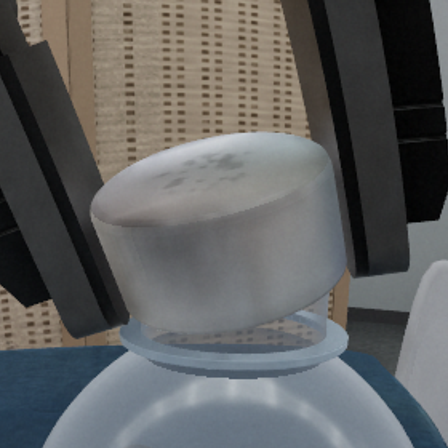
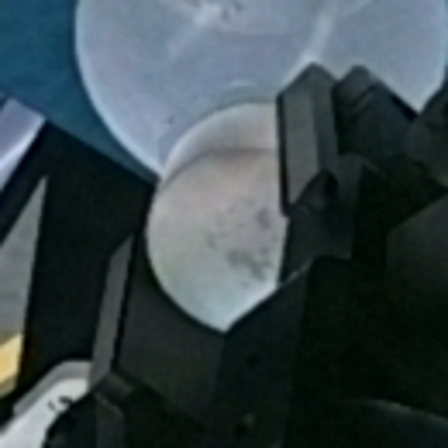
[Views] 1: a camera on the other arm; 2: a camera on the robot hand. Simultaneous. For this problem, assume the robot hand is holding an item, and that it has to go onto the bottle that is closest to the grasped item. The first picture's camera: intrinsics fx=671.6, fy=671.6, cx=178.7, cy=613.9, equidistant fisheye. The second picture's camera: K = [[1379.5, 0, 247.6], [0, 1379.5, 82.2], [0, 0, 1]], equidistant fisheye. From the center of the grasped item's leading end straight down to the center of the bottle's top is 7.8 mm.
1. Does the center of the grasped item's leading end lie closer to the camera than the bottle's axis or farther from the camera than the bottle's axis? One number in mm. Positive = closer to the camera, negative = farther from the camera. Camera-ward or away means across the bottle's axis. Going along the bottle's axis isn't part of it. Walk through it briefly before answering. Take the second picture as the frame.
The second picture: leading end at (262, 198), bottle at (261, 159)
The first picture: leading end at (233, 270), bottle at (233, 326)
Let g be the gap along the axis, d the offset away from the second picture's camera, and s the offset to the right in the second picture
s ≈ 0.2 mm
In the second picture it looks 5.7 mm out along the axis: 0.73 g + 0.69 d = 5.7
In the first picture it looks 7.6 mm out along the axis: 0.96 g + 0.18 d + 0.19 s = 7.6
Solving: g = 7.9 mm, d = -0.1 mm
Answer: 0.1

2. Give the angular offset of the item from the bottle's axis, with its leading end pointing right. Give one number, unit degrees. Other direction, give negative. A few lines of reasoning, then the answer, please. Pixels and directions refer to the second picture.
Leading end at (262, 198)
10 mm back along its center line: (257, 229)
If it were straight, that would be at (261, 250)
The difference has a component of 4.7 px left
At about 7.12 px/mm, that's 4.7 / 7.12 = 0.7 mm
Its rear end leans asin(0.7 / 10) = 4° that way, so its leading end points right
Answer: 4

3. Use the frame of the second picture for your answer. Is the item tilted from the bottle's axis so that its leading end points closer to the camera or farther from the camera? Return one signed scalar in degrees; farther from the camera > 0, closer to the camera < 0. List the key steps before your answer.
Leading end at (262, 198)
10 mm back along its center line: (257, 229)
If it were straight, that would be at (261, 250)
The difference has a component of 17.2 px closer to the camera
At about 4.56 px/mm, that's 17.2 / 4.56 = 3.8 mm
Its rear end leans asin(3.8 / 10) = 22° that way, so its leading end points farther from the camera
Answer: 22

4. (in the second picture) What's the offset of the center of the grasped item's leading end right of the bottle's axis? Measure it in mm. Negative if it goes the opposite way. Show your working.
Leading end at (262, 198), bottle at (261, 159)
Gap along the axis ≈ 7.8 mm
Pushed straight on, it lands at (263, 159)
Its miss has a component of 1.3 px right
Scale that way ≈ 6.66 px/mm
Offset = 1.3 / 6.66 = 0.2 mm
Answer: 0.2
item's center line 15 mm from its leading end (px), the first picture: (206, 170)
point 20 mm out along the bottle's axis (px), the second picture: (260, 263)
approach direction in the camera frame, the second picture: [0.02, -0.69, 0.73]
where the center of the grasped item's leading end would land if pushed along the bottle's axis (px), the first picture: (232, 325)
